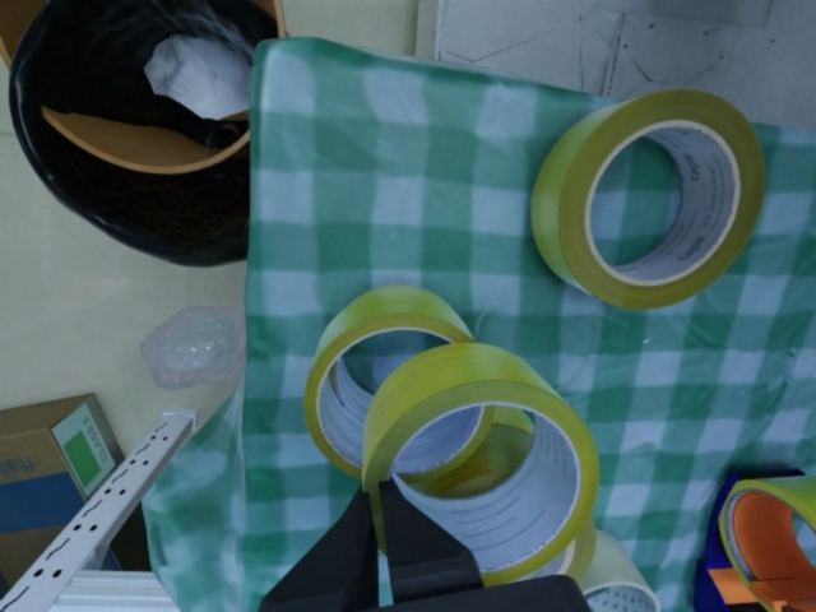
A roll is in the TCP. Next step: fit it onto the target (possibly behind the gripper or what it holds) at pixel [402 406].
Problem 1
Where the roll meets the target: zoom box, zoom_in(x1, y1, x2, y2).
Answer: zoom_in(190, 172, 630, 612)
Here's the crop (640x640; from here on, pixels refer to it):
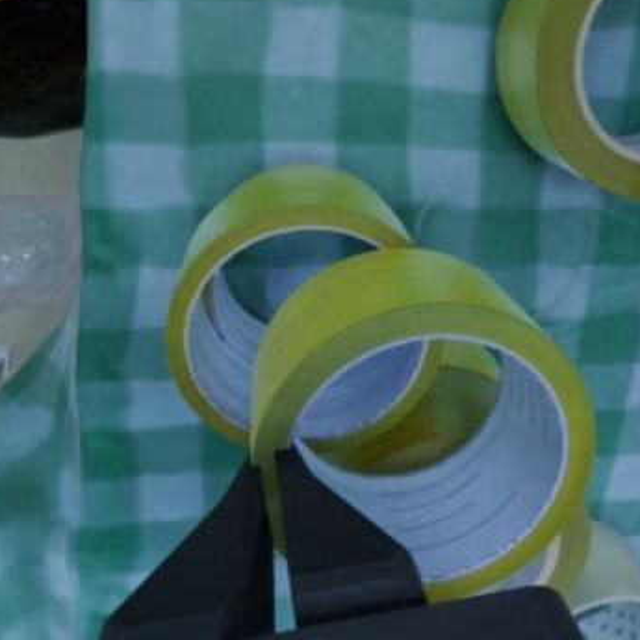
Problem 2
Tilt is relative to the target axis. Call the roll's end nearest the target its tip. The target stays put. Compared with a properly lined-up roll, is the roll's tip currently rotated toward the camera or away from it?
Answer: The tip is rotated 3° away from the camera.
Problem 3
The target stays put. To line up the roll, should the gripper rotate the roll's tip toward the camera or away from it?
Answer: Rotate the tip 3° toward the camera.
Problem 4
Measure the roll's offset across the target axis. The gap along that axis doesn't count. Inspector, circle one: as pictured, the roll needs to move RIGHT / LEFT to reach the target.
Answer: Left
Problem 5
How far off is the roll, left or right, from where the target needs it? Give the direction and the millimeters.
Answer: 23.5 mm right
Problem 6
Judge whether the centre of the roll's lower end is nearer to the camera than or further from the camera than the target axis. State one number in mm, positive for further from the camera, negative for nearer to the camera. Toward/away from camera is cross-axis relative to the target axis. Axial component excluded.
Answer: 20.5
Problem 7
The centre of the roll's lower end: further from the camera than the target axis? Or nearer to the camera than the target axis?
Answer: Further
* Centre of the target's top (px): (308, 340)
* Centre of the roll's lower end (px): (393, 379)
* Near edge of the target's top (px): (272, 210)
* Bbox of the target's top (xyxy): [164, 206, 446, 456]
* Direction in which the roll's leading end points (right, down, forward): [-0.10, -0.25, 0.96]
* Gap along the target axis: 2.5 mm
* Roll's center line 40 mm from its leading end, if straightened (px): (424, 470)
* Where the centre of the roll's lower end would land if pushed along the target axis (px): (391, 375)
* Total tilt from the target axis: 3°
